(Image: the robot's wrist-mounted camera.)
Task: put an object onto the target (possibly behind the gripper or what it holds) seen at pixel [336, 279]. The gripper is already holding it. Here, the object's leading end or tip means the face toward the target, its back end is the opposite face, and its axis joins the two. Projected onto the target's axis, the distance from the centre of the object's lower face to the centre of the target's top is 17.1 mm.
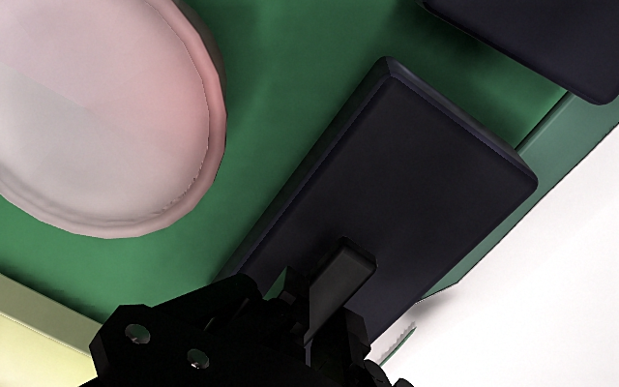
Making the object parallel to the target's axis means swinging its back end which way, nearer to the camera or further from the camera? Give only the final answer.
Further

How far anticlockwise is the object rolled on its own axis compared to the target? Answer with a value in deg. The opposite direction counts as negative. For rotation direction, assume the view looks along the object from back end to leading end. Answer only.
-0.8

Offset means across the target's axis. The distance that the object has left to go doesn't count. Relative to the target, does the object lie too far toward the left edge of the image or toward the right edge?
It lies too far toward the left edge.

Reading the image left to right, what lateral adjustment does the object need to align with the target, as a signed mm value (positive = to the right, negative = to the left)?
+8 mm

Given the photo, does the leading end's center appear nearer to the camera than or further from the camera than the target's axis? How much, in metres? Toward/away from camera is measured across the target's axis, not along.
0.004 m nearer

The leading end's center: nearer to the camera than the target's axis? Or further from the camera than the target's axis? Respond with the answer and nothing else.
Nearer
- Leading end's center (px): (310, 299)
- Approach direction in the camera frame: [0.09, -0.46, 0.89]
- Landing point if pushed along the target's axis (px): (314, 268)
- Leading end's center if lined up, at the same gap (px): (334, 311)
